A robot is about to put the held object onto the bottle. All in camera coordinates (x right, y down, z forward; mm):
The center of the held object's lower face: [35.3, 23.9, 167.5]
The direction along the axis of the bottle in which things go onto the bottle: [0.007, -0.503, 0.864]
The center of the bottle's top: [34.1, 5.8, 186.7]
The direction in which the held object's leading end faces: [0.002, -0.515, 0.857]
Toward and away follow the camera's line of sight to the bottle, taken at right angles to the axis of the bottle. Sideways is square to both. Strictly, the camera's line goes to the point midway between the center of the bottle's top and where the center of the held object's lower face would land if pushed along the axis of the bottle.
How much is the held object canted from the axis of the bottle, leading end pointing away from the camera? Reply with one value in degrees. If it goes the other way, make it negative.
-1

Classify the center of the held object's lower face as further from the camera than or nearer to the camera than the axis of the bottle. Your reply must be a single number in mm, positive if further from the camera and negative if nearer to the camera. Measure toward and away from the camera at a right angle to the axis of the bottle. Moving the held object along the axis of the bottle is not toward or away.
6.2

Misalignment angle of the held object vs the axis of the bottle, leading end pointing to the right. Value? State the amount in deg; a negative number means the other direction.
0
